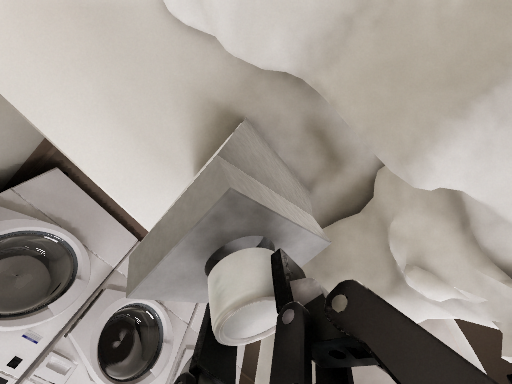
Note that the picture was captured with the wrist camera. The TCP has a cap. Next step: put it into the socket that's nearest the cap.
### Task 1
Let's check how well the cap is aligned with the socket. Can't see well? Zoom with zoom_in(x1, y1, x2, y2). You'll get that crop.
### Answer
zoom_in(110, 170, 290, 350)
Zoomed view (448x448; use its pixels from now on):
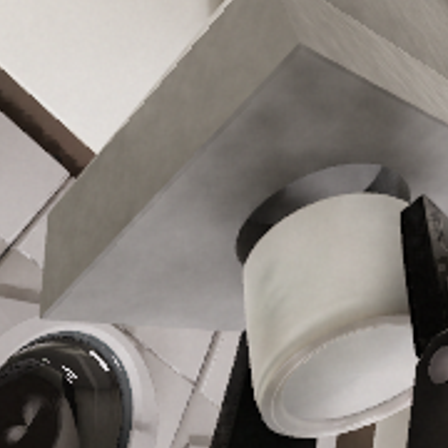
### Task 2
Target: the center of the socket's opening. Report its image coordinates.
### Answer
[328, 225]
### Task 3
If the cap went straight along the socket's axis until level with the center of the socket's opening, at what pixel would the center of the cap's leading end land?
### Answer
[328, 221]
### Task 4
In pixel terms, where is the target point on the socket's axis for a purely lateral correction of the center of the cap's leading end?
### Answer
[341, 262]
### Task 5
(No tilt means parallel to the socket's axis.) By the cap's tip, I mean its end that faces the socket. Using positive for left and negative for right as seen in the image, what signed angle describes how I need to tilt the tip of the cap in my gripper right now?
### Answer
4.3°
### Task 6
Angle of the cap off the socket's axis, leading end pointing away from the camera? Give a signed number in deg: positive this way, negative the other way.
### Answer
+6.6
